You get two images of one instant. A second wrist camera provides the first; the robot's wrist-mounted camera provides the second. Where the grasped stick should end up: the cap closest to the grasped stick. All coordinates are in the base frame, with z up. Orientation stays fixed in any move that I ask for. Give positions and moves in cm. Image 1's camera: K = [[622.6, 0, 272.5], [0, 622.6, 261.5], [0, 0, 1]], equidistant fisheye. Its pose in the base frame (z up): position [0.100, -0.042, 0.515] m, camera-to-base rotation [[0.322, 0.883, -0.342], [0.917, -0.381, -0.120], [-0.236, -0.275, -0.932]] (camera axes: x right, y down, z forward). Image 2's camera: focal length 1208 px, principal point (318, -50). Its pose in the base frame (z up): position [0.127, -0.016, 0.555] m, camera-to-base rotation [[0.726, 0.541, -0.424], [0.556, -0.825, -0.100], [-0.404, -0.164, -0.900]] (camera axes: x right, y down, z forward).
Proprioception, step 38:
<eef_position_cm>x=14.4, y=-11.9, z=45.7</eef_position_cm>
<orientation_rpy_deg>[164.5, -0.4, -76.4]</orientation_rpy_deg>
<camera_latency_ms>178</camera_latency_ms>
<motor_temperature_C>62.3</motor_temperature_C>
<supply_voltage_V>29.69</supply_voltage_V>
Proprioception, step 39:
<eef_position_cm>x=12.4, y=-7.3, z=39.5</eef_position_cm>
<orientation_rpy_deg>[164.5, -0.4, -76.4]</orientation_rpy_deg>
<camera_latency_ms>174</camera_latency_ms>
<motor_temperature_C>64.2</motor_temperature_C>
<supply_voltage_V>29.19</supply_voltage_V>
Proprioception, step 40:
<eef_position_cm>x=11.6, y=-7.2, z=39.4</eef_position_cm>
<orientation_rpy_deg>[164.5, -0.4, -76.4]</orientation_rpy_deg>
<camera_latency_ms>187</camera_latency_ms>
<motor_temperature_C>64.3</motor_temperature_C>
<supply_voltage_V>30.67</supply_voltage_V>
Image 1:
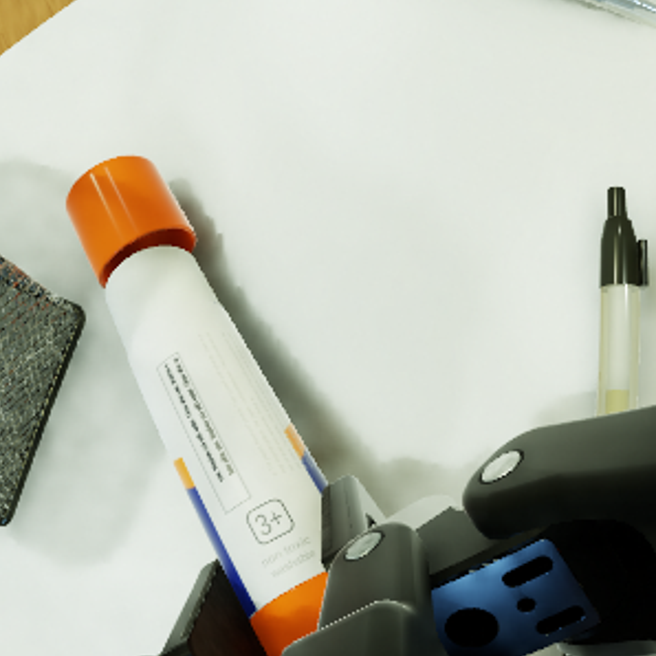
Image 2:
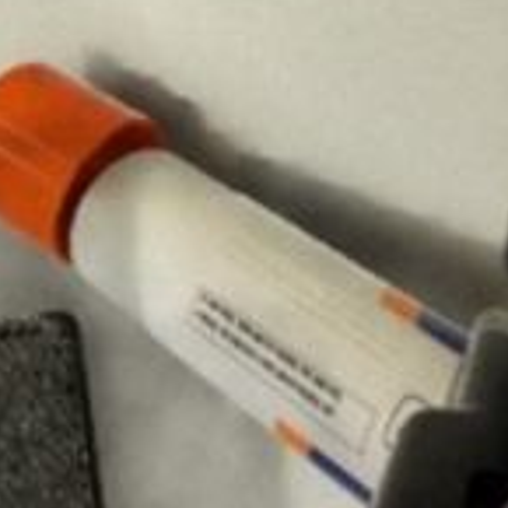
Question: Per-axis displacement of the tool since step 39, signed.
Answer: x=-0.8, y=0.1, z=-0.1
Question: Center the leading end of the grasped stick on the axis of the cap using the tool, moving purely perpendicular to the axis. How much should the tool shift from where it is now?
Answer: x=0.0, y=0.2, z=0.2
